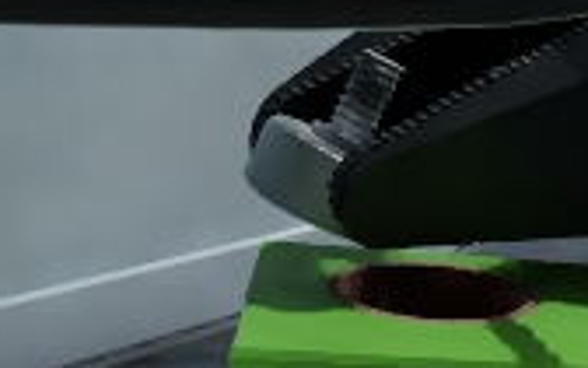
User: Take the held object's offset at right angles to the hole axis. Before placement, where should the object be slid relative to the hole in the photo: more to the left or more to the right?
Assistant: It should be slid more to the right.

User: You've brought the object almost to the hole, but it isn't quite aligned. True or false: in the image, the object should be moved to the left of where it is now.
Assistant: False

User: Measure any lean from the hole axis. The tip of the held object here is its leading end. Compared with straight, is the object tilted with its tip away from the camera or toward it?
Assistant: It's tilted with its tip toward the camera.

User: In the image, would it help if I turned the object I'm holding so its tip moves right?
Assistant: Yes

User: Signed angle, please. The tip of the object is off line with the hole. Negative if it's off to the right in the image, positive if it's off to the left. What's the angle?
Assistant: 22°
